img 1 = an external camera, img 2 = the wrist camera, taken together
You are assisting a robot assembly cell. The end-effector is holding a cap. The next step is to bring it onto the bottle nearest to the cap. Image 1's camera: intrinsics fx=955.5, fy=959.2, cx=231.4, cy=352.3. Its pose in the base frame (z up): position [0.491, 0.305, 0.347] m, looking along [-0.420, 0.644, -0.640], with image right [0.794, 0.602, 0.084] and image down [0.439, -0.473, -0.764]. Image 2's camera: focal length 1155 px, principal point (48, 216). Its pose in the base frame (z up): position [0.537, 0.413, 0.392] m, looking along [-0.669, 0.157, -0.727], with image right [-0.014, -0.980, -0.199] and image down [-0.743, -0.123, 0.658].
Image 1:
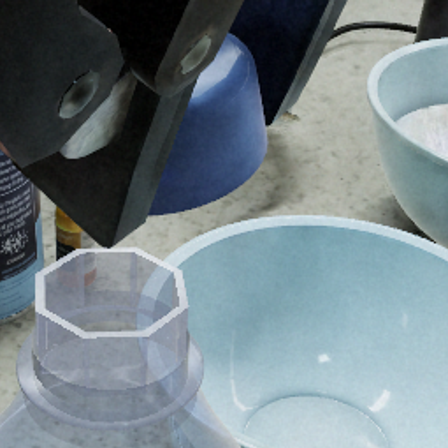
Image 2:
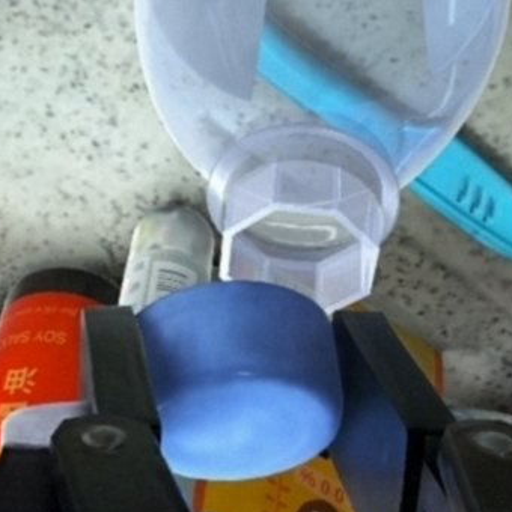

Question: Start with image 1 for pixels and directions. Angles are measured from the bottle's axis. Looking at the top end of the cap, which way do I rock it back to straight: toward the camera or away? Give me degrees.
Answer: Away from the camera, 4°

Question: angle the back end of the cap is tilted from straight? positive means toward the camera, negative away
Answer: +4°

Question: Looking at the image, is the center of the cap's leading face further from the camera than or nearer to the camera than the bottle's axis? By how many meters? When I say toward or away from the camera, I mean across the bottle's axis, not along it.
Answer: further, 0.0060 m

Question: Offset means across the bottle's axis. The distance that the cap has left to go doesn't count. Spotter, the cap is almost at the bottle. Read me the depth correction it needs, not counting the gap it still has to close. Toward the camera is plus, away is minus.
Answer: +6.0 mm

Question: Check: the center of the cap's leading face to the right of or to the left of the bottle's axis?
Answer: right

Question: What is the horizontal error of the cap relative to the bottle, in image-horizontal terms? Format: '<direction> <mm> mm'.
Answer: right 8.5 mm

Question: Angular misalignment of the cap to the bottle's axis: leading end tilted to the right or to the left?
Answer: right

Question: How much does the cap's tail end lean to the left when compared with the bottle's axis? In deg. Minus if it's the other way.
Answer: 13
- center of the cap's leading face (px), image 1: (167, 155)
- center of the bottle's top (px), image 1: (111, 290)
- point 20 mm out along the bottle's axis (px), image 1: (111, 185)
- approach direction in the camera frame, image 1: [-0.08, 0.76, 0.64]
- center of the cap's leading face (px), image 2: (224, 344)
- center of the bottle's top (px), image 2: (297, 263)
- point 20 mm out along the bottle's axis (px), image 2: (291, 353)
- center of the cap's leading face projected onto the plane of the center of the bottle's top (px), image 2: (236, 244)
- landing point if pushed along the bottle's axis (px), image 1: (162, 270)
